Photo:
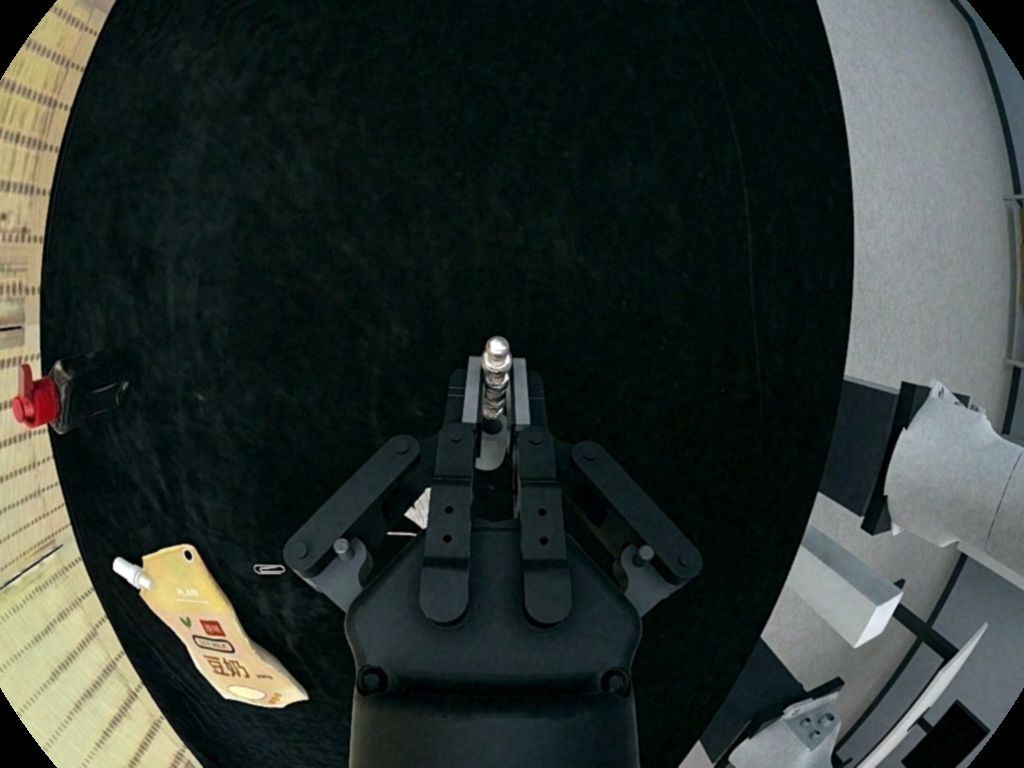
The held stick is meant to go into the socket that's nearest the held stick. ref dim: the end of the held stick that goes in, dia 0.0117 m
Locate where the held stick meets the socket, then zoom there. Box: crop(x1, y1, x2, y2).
crop(420, 330, 540, 450)
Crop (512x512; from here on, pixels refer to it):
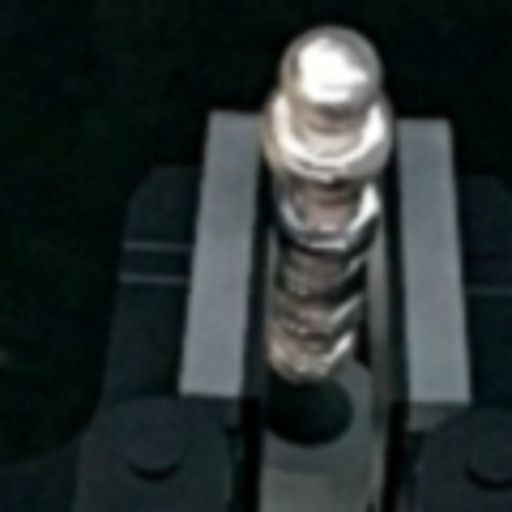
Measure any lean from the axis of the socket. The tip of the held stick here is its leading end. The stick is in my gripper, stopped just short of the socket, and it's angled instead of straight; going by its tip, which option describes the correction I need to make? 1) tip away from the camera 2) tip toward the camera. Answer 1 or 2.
2
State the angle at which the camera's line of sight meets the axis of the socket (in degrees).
39
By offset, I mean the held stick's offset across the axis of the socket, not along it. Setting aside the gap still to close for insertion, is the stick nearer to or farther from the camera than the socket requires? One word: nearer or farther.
farther
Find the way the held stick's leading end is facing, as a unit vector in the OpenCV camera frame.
[-0.07, 0.35, 0.94]
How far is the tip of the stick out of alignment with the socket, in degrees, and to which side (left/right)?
2 degrees, right
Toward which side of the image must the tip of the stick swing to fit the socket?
Left
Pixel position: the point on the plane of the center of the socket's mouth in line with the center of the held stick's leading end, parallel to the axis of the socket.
(304, 374)
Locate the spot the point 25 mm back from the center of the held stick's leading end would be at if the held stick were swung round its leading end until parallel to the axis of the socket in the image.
(339, 200)
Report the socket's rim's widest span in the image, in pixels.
98
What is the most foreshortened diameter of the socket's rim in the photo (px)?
76
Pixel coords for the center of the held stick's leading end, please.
(310, 342)
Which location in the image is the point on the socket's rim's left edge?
(256, 397)
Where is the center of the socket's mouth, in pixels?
(304, 407)
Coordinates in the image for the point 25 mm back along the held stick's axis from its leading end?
(315, 278)
